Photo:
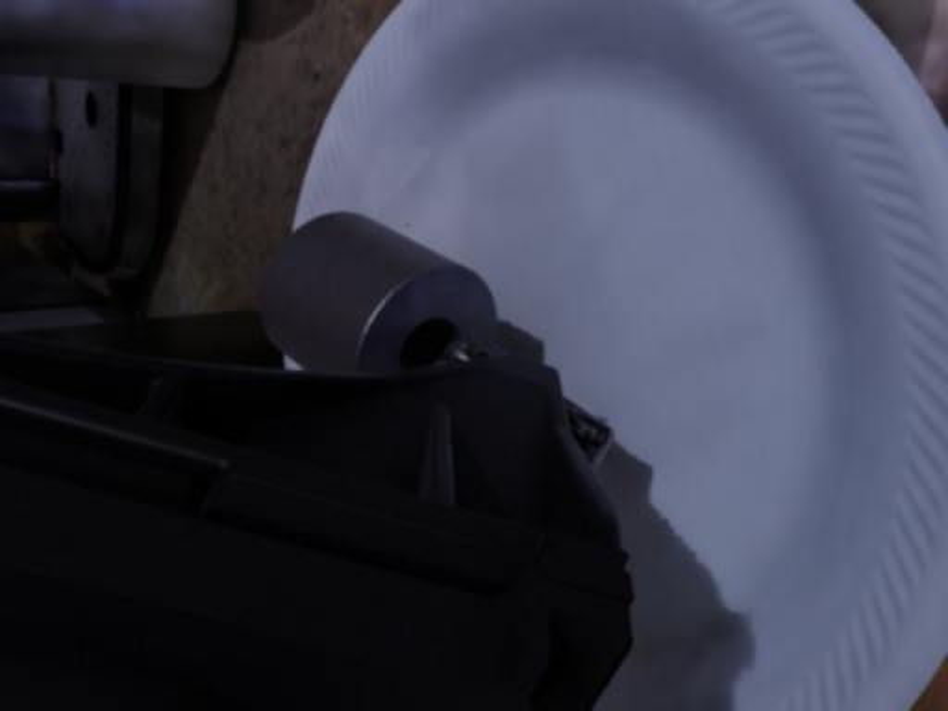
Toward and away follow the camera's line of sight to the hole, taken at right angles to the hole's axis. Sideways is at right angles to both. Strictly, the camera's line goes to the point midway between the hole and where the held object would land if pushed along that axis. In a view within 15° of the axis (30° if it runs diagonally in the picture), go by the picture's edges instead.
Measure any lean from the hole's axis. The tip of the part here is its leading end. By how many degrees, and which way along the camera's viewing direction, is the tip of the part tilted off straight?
23° toward the camera
